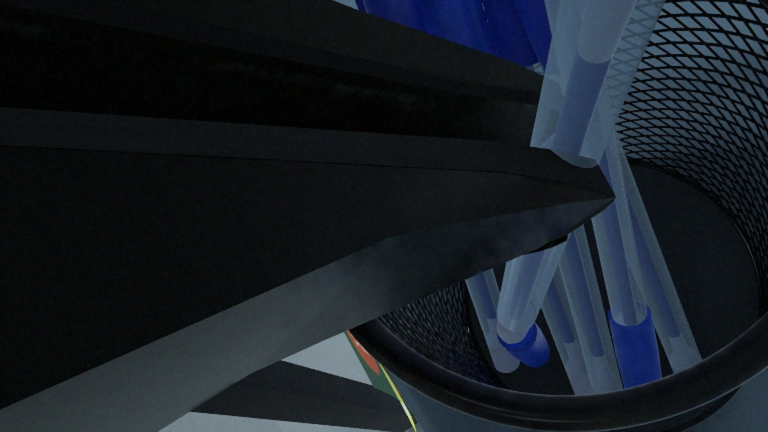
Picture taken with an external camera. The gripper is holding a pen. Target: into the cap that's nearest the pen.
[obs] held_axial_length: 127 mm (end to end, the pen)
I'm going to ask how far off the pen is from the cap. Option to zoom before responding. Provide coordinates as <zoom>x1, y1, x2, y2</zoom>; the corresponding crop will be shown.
<zoom>460, 280, 580, 400</zoom>
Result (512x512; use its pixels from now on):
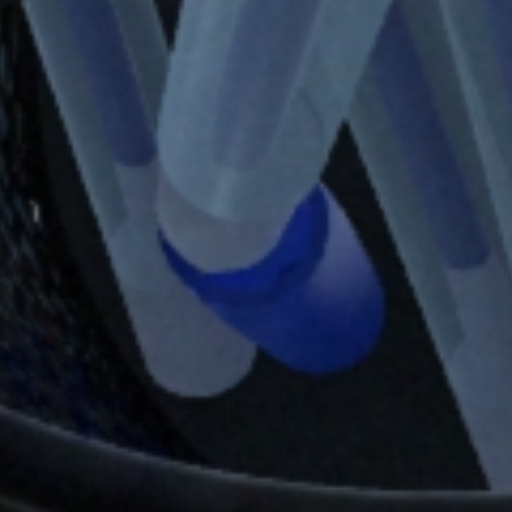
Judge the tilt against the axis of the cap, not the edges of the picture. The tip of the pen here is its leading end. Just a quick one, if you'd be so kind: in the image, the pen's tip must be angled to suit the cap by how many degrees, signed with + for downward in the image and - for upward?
-4°
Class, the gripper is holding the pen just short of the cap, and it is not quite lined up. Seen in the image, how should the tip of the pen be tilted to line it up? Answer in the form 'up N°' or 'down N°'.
up 4°
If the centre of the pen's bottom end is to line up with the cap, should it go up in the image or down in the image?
Up
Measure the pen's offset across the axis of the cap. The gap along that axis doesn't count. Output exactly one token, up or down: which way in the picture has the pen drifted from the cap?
down
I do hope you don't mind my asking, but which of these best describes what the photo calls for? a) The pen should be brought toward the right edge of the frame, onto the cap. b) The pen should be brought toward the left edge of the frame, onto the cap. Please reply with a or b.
a
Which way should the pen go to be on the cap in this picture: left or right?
right
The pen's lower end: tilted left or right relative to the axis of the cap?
Left
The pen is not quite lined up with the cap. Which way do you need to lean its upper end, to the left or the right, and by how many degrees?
To the left, 13°
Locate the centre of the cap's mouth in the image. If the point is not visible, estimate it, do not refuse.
(242, 220)
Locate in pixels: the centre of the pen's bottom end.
(202, 268)
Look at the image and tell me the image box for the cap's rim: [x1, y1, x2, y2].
[173, 152, 311, 289]
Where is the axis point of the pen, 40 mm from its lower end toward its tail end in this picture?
(272, 39)
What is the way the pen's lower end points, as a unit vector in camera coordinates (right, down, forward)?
[0.10, 0.41, 0.91]
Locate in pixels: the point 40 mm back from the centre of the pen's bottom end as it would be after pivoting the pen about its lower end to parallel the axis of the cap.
(48, 122)
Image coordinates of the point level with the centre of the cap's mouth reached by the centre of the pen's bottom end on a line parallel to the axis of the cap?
(212, 277)
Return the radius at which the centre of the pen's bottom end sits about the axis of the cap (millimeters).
3 mm
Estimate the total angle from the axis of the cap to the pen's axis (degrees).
14 degrees
